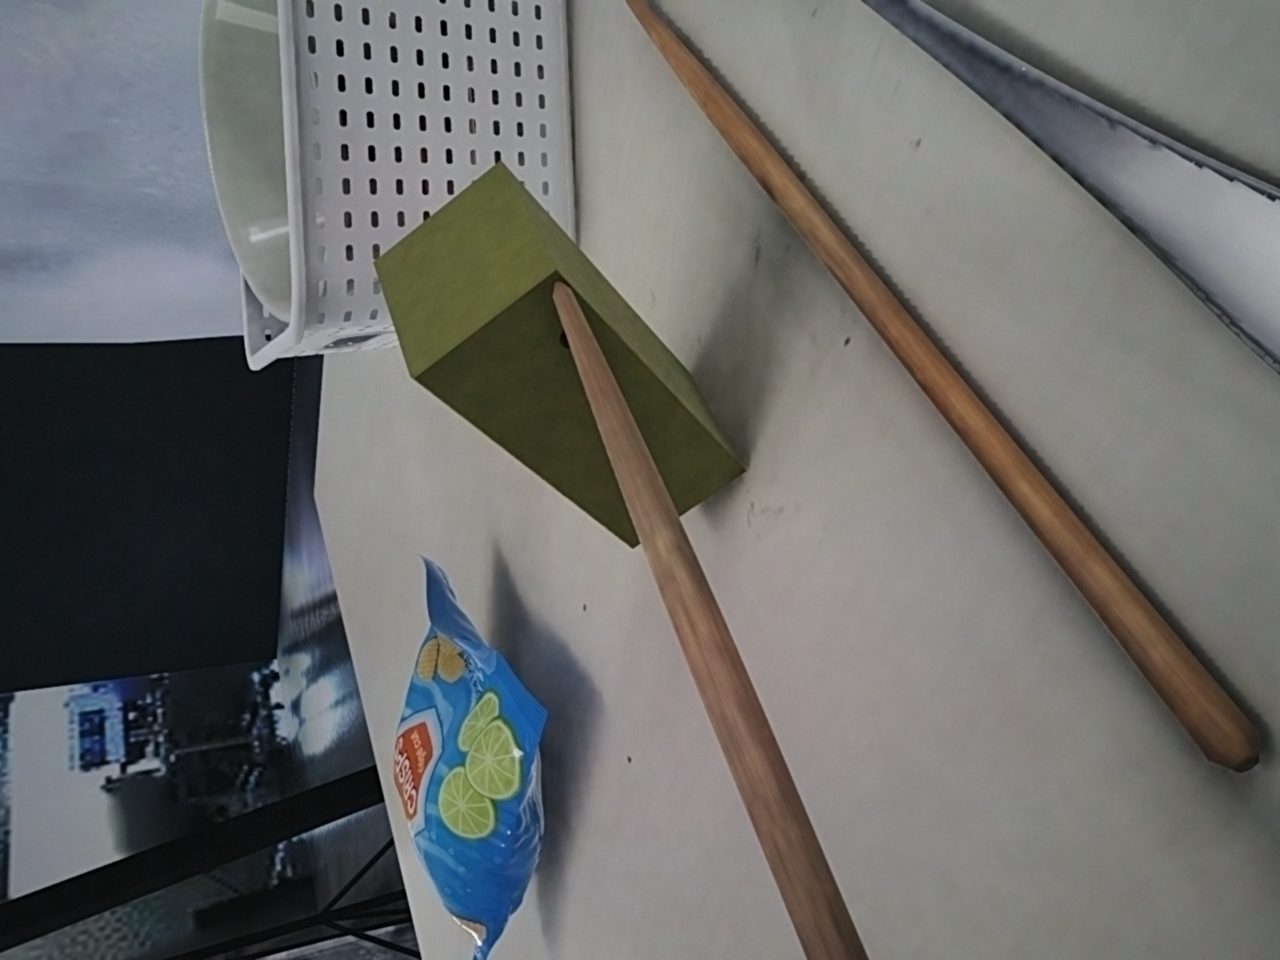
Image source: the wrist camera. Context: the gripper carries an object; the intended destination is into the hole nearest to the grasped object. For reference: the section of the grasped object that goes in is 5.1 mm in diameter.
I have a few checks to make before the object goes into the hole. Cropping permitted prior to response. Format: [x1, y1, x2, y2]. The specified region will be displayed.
[440, 180, 670, 410]
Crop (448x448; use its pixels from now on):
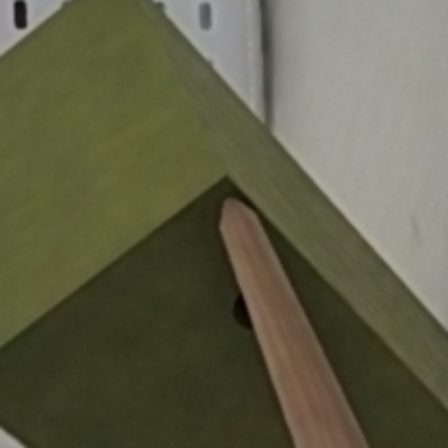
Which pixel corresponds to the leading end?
(230, 203)
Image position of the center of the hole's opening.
(261, 305)
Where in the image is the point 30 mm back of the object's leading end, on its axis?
(319, 418)
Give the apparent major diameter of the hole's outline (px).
60 px
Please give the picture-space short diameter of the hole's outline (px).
44 px
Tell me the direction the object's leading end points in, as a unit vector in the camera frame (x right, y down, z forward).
[-0.30, -0.73, 0.61]
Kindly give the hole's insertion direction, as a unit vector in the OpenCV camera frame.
[-0.34, -0.70, 0.62]
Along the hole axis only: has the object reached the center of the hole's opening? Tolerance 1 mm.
Yes
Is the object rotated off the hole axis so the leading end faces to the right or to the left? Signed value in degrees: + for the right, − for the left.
3
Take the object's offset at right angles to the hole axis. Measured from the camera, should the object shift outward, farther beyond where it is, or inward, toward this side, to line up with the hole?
Outward
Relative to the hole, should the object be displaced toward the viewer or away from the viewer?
Away from the viewer
